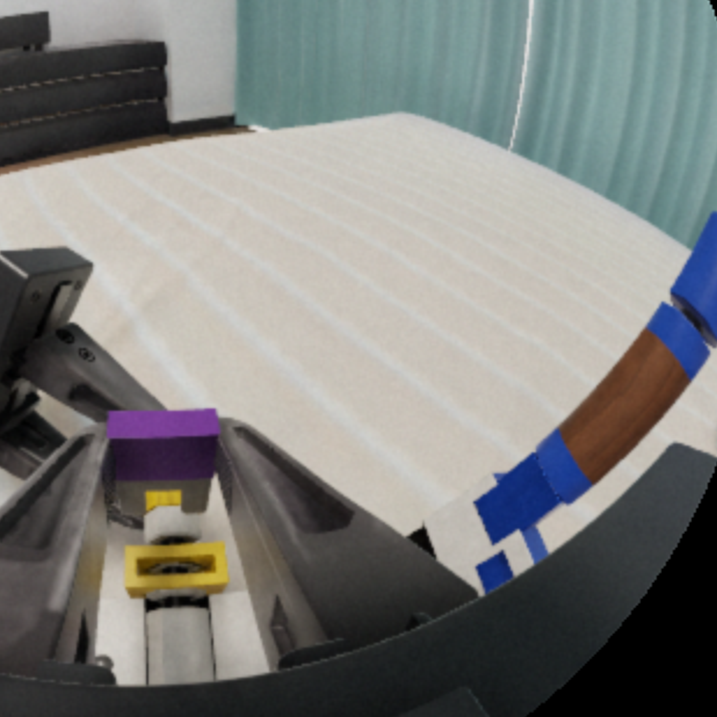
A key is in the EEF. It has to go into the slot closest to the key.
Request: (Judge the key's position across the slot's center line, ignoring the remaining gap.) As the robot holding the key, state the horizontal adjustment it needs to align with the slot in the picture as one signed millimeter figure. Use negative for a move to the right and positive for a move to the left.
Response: -4 mm
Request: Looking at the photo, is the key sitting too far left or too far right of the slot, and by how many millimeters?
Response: Too far left, 4 mm
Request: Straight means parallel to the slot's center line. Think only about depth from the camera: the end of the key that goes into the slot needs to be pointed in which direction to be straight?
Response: Away from the camera
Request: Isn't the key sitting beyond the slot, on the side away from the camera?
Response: Yes
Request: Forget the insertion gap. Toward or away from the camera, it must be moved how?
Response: Toward the camera
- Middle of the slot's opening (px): (175,566)
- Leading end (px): (163,512)
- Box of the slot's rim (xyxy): [136, 554, 216, 576]
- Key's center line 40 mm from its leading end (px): (163,430)
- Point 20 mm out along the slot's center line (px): (176,549)
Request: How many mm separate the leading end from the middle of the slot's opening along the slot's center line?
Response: Can't tell exactly when looking along the axis: about 8 to 23 mm. A look from the side would settle it.
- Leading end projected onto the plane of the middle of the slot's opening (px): (164,533)
